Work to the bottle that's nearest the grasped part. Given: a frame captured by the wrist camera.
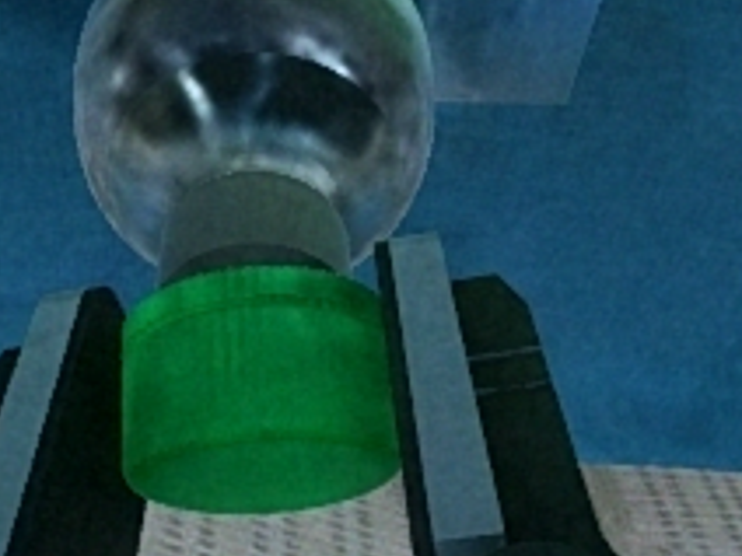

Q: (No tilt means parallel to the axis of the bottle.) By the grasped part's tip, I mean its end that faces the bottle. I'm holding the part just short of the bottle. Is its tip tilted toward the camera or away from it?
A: Toward the camera.

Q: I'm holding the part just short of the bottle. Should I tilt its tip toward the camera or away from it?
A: Away from the camera.

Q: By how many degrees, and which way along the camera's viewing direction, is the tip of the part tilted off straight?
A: 20.3° toward the camera

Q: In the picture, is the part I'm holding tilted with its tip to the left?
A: Yes

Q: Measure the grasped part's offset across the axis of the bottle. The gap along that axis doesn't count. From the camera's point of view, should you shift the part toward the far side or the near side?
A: The far side

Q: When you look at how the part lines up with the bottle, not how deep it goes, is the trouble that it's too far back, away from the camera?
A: No
